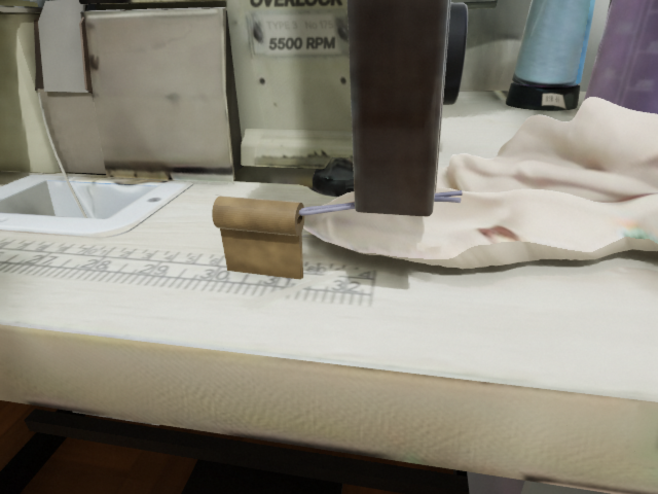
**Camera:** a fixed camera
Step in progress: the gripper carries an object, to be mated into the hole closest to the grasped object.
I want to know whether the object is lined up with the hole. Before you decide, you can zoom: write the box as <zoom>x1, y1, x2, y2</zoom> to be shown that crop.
<zoom>250, 170, 370, 290</zoom>
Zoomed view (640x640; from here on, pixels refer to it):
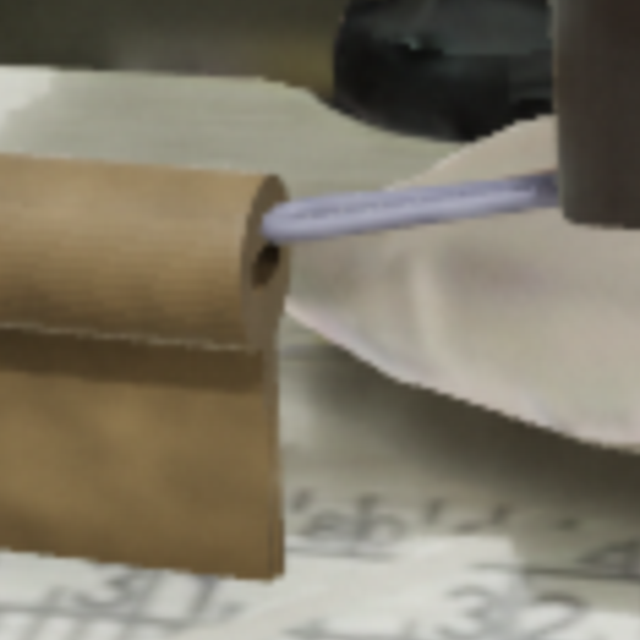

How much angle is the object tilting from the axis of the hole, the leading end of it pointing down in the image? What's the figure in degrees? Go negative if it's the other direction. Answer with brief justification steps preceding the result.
Leading end at (263, 224)
10 mm back along its center line: (418, 207)
If it were straight, that would be at (421, 237)
The difference has a component of 29.9 px up in the image
At about 16.73 px/mm, that's 29.9 / 16.73 = 1.8 mm
Its tail end leans asin(1.8 / 10) = 10° that way, so its leading end points down in the image
Answer: 10

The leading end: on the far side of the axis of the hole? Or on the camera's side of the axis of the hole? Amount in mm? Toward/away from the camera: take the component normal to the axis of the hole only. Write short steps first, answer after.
Leading end at (263, 224), hole at (267, 262)
Gap along the axis ≈ 2.1 mm
Pushed straight in, it lands at (230, 221)
Its miss has a component of 39.6 px towards the camera
Scale that way ≈ 4.73 px/mm
Offset = 39.6 / 4.73 = 8.4 mm
Answer: Camera's side, 8.4 mm

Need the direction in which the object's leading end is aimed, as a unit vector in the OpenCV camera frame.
[-0.95, 0.08, 0.30]

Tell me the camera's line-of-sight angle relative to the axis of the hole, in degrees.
73°

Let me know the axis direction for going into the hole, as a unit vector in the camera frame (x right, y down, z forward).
[-0.97, -0.10, 0.22]
